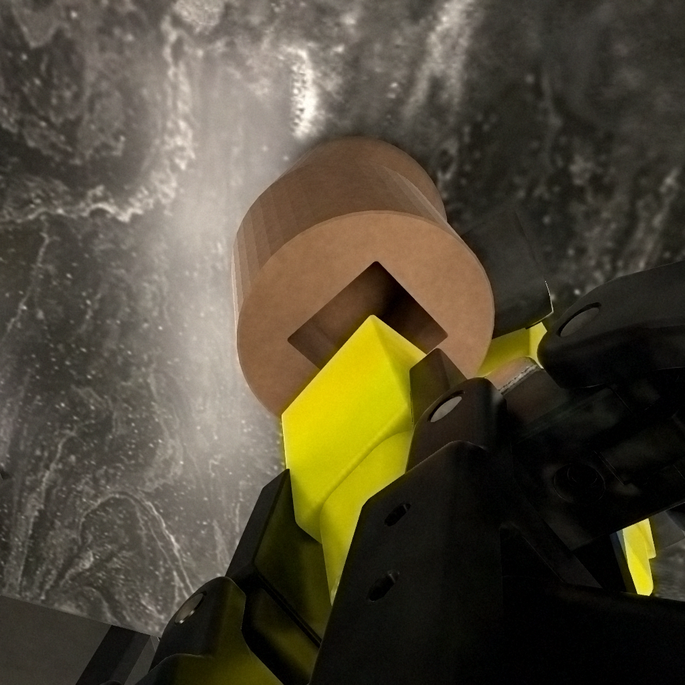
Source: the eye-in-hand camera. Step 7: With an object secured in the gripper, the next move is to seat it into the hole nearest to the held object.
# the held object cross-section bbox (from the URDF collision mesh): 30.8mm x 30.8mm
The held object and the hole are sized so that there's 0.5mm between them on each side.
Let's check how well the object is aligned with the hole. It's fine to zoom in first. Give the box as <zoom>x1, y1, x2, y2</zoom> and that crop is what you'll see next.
<zoom>200, 170, 560, 530</zoom>
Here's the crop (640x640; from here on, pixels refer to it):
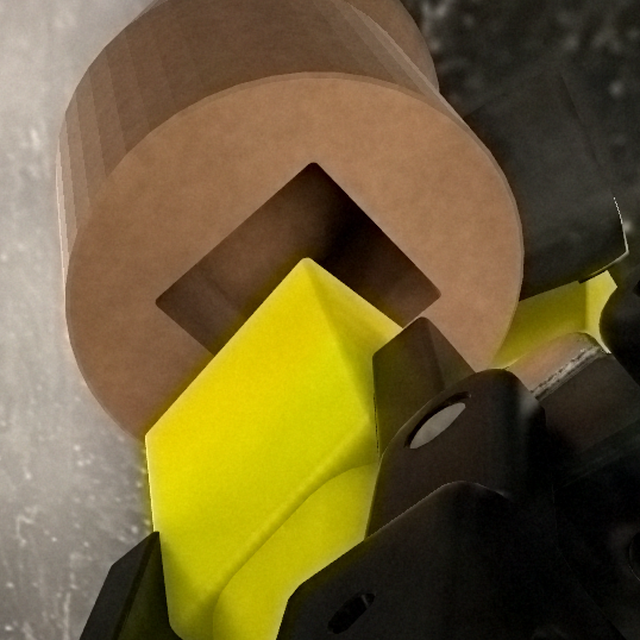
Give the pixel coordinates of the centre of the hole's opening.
(301, 298)
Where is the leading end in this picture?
(315, 413)
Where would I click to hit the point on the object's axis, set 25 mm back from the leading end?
(356, 530)
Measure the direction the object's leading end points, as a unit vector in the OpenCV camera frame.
[-0.13, -0.42, 0.90]
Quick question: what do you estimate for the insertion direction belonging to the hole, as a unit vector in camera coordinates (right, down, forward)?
[-0.17, -0.49, 0.86]
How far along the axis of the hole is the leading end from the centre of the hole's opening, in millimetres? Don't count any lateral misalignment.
35.5 mm
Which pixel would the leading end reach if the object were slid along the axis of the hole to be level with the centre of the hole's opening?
(266, 280)
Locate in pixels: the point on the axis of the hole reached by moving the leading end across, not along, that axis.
(356, 432)
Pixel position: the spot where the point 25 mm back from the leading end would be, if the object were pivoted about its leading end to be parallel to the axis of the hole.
(364, 544)
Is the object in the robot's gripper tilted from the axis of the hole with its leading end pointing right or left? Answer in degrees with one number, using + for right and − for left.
0.7
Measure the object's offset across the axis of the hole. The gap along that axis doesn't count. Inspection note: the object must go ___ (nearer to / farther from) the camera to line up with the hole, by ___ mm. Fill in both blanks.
Farther from, 5.1 mm
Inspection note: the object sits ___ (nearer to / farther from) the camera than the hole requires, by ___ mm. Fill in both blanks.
Nearer to, 5.1 mm
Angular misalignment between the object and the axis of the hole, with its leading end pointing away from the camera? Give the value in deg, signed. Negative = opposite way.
4.9
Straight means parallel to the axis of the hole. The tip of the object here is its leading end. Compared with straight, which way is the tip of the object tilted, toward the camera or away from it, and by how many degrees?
Away from the camera, 4.9°
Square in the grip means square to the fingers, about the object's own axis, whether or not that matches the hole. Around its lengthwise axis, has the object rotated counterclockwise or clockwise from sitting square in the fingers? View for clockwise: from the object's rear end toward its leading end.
counterclockwise
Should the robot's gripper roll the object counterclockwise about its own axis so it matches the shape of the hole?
no
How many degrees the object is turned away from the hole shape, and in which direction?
7.5° counterclockwise
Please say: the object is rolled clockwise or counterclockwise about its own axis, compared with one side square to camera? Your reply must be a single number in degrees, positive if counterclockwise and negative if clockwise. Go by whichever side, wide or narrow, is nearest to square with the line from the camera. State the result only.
32.0
